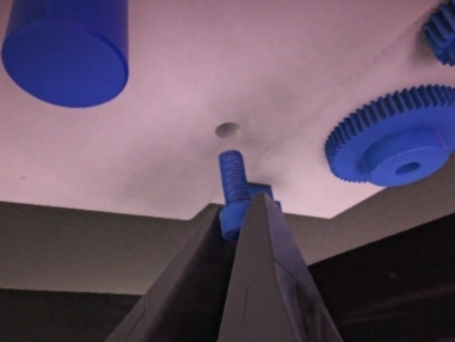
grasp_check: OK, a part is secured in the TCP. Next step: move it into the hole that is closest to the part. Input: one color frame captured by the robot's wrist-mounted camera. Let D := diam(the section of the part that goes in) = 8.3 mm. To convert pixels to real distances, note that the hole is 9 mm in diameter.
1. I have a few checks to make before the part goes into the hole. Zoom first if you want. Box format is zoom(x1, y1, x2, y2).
zoom(130, 90, 290, 250)
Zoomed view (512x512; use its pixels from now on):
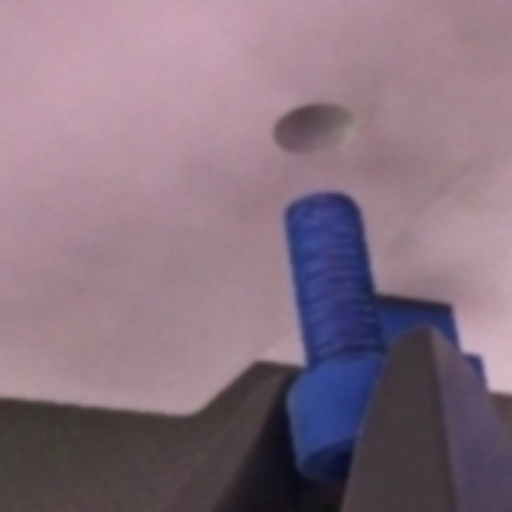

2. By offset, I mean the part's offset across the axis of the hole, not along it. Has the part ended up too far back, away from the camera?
Yes
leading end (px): [322, 212]
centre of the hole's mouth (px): [315, 130]
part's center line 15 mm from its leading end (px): [344, 337]
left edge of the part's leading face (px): [283, 219]
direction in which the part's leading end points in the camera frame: [-0.15, -0.85, 0.50]
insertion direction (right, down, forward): [-0.14, -0.86, 0.49]
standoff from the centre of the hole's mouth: 9 mm
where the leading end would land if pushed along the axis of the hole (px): [310, 144]
